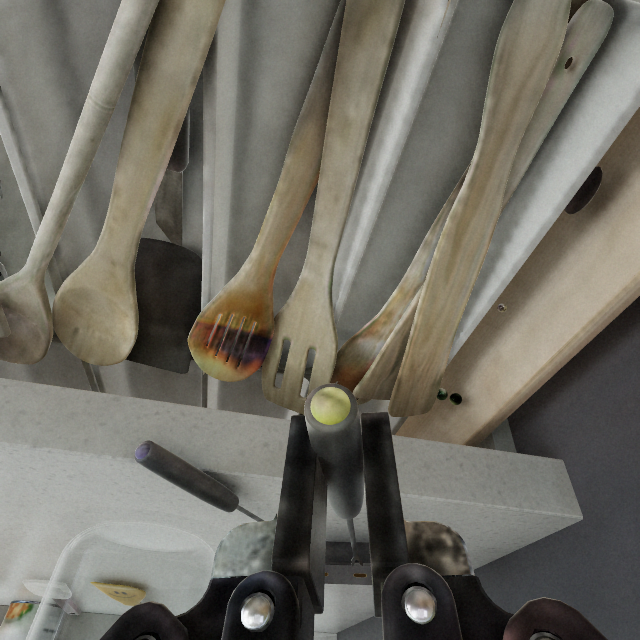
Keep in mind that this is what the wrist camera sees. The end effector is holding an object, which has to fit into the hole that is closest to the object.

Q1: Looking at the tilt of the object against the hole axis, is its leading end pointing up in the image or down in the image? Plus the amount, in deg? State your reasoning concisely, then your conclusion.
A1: Leading end at x=357, y=565
50 mm back along its center line: x=355, y=551
If it were straight, that would be at x=357, y=570
The difference has a component of 18.9 px up in the image
At about 2.18 px/mm, that's 18.9 / 2.18 = 8.7 mm
Its tail end leans asin(8.7 / 50) = 10° that way, so its leading end points down in the image
Answer: Down, 10 degrees
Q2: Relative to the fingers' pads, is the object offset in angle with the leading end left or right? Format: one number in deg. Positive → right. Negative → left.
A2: -1
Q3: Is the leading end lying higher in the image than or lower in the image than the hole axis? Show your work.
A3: Leading end at x=357, y=565, hole at x=360, y=575
Gap along the axis ≈ 18.2 mm
Pushed straight in, it lands at x=357, y=563
Its miss has a component of 11.6 px up in the image
Scale that way ≈ 1.76 px/mm
Offset = 11.6 / 1.76 = 6.6 mm
Answer: Higher
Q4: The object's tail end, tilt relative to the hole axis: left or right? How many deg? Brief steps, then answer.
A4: Leading end at x=357, y=565
50 mm back along its center line: x=355, y=551
If it were straight, that would be at x=357, y=570
The difference has a component of 1.5 px left
At about 1.91 px/mm, that's 1.5 / 1.91 = 0.8 mm
Its tail end leans asin(0.8 / 50) = 1° that way, so its leading end points right
Answer: Left, 1 degree
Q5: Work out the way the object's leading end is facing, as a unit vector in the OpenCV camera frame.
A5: [0.09, 0.60, 0.80]
